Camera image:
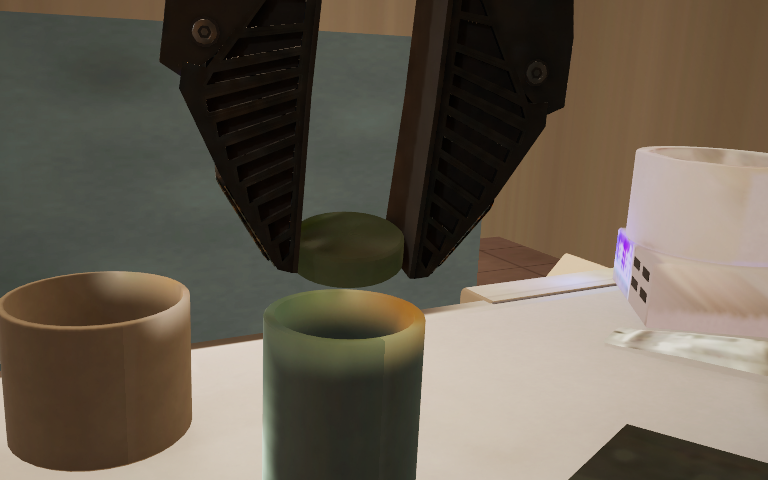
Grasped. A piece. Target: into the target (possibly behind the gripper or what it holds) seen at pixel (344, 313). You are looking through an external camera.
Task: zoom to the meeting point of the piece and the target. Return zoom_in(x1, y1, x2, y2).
zoom_in(240, 190, 500, 450)
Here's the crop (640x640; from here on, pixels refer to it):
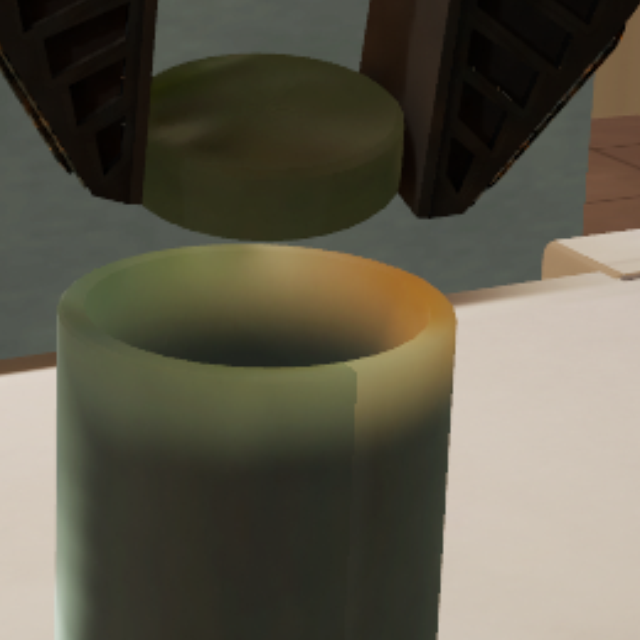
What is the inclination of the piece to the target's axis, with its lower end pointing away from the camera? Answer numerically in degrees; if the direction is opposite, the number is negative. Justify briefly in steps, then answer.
If it were straight, the piece would be seen about 74° from end-on
It's seen about 62° from end-on
Its top leans 74 - 62 = 12° nearer to the camera, so its lower end points further from the camera
Answer: 12
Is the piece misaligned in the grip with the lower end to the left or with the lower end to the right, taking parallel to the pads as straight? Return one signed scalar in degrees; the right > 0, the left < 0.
7
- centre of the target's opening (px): (258, 303)
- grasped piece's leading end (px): (262, 174)
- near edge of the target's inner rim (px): (256, 368)
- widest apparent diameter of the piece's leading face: 277 px
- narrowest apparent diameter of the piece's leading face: 129 px
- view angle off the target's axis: 70°
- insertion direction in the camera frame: [-0.05, 0.97, 0.24]
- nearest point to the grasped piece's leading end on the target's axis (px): (262, 175)
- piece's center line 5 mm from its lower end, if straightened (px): (264, 122)
